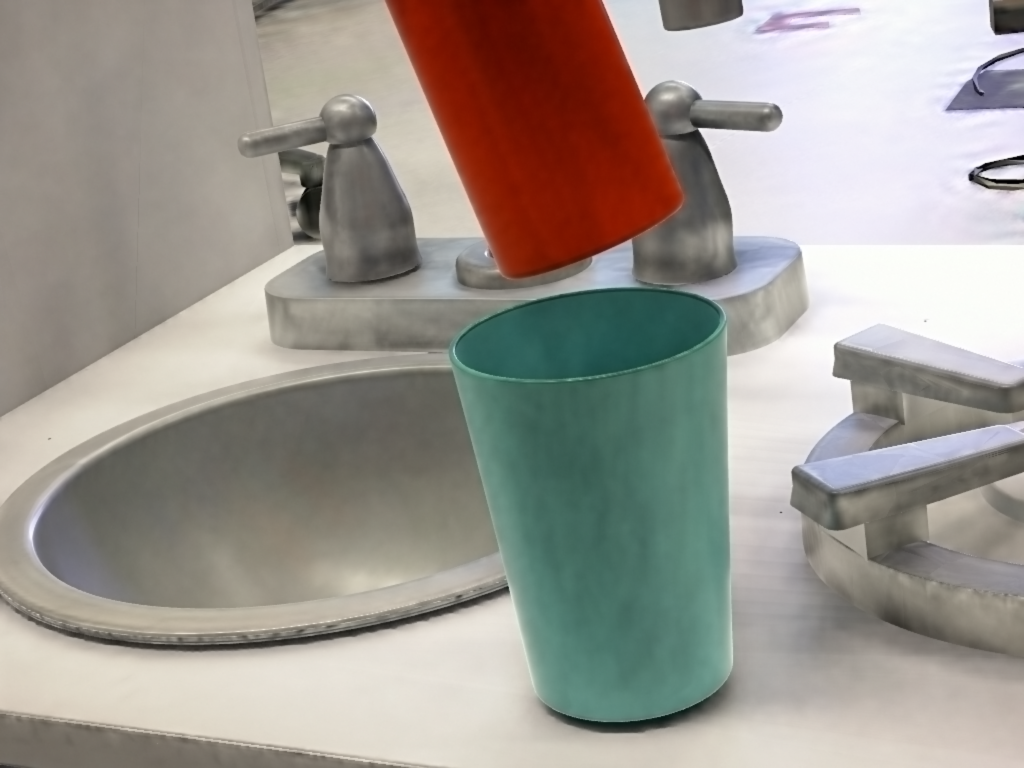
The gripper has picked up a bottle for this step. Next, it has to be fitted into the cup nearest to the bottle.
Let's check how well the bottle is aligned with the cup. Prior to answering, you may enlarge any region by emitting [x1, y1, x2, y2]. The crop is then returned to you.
[400, 0, 910, 510]
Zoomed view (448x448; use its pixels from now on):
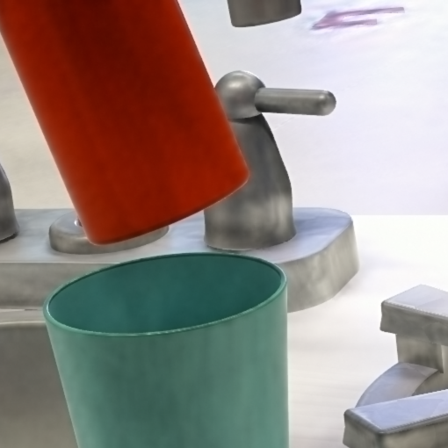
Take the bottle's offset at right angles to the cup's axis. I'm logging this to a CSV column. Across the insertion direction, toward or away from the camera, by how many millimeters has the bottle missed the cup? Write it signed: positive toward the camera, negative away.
-9.9
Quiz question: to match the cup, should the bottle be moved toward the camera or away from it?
Toward it
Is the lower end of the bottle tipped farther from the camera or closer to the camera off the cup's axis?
Closer
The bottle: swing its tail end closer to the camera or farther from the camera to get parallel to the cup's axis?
Closer
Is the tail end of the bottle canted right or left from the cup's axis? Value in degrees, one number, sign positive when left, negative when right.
15
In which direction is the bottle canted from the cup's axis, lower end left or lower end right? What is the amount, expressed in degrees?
15 degrees right
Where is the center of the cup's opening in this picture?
(163, 291)
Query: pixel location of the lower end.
(170, 211)
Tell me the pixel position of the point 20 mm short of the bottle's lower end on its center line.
(131, 119)
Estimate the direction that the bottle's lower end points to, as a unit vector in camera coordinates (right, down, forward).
[0.39, 0.90, 0.19]
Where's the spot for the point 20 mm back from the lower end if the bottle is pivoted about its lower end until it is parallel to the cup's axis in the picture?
(157, 114)
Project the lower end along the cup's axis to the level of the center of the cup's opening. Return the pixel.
(178, 273)
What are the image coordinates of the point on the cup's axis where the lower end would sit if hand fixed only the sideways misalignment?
(155, 227)
